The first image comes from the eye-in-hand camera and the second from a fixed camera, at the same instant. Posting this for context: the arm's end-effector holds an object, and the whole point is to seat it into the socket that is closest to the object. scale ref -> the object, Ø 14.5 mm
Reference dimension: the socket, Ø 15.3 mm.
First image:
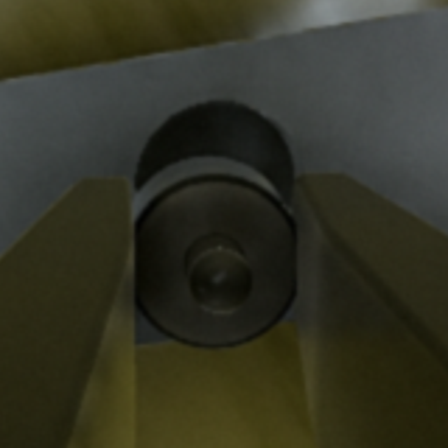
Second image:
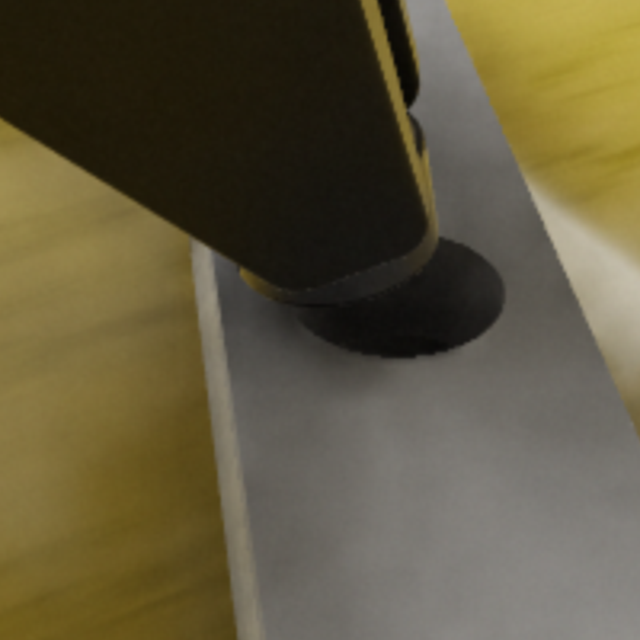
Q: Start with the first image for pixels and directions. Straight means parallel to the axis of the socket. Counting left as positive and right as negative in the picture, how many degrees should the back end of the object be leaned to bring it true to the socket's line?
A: 2°
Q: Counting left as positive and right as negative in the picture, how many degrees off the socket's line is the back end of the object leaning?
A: -2°
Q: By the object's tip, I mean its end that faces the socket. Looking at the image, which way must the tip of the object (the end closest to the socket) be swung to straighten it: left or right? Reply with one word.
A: right
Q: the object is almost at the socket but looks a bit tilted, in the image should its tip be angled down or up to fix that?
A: its tip should be angled down.
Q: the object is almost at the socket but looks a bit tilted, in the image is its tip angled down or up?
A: its tip is angled up.
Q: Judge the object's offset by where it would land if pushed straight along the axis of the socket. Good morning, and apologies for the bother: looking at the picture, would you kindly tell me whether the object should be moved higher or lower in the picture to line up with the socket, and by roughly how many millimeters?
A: Higher, by 4.1 mm
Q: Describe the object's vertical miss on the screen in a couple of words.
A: Too far down
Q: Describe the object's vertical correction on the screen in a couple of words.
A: Move it up
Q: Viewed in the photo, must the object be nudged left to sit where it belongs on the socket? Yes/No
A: No
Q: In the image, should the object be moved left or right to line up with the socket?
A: Right
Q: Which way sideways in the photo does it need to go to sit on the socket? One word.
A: right
